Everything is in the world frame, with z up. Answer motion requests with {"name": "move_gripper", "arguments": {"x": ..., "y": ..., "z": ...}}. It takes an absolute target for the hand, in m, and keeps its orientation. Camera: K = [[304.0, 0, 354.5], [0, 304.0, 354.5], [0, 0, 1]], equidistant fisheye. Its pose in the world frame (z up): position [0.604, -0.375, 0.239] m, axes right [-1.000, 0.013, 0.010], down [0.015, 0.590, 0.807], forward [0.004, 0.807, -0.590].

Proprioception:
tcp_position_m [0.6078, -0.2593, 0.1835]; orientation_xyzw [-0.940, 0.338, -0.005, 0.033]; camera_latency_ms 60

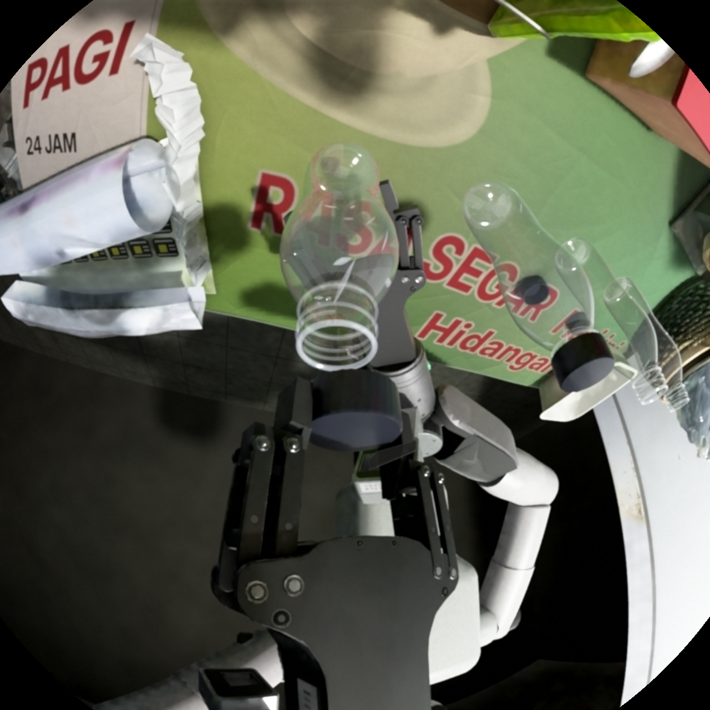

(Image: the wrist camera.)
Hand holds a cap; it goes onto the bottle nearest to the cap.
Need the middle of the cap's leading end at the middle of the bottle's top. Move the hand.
{"name": "move_gripper", "arguments": {"x": 0.6134, "y": -0.2748, "z": 0.1705}}
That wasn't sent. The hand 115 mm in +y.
{"name": "move_gripper", "arguments": {"x": 0.6078, "y": -0.1443, "z": 0.1835}}
